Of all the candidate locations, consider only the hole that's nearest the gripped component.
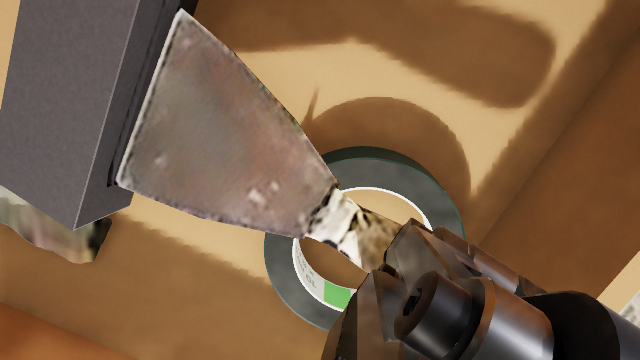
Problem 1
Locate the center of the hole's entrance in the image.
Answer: (134, 99)
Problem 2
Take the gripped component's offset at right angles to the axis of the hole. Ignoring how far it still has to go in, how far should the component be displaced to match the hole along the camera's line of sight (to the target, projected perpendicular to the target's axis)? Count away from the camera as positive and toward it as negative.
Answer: -1.9 mm
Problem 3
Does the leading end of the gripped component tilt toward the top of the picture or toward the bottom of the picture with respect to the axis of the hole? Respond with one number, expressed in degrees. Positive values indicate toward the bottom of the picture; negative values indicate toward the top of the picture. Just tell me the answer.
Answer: 0
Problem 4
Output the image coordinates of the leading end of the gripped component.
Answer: (142, 101)
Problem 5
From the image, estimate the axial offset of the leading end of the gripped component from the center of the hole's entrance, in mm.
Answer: 2.2 mm
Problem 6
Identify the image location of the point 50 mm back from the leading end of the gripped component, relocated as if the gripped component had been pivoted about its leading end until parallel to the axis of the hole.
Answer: (256, 168)
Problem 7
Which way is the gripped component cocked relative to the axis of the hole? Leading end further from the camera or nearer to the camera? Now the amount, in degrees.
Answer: Nearer, 5 degrees
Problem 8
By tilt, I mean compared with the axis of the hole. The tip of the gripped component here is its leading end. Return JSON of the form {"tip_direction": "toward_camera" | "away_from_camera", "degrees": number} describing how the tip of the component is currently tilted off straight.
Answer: {"tip_direction": "toward_camera", "degrees": 5}
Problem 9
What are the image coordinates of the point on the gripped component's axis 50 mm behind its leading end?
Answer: (258, 170)
